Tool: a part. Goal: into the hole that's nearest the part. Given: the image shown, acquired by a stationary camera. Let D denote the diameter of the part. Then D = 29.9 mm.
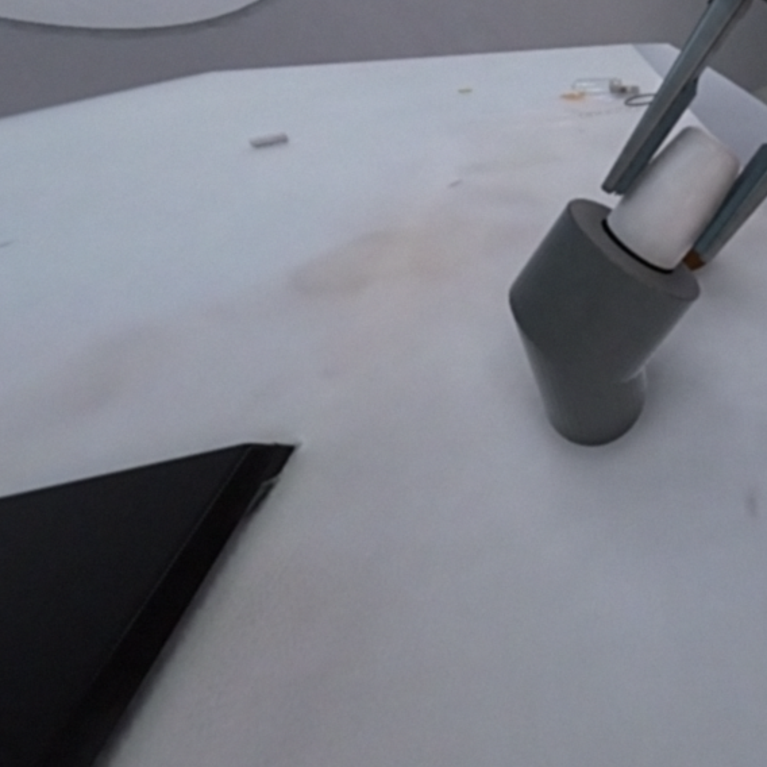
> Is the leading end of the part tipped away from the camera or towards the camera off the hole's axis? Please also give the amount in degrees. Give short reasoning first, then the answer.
If it were straight, the part would be seen about 75° from end-on
It's seen about 73° from end-on
Its back end leans 75 - 73 = 2° towards the camera, so its leading end points away from the camera
So: away, 2°
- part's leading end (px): (641, 241)
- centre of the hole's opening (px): (638, 245)
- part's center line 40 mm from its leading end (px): (710, 151)
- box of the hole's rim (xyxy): [601, 218, 673, 274]
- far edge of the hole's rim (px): (644, 237)
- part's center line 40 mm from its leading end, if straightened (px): (709, 150)
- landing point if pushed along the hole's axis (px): (639, 244)
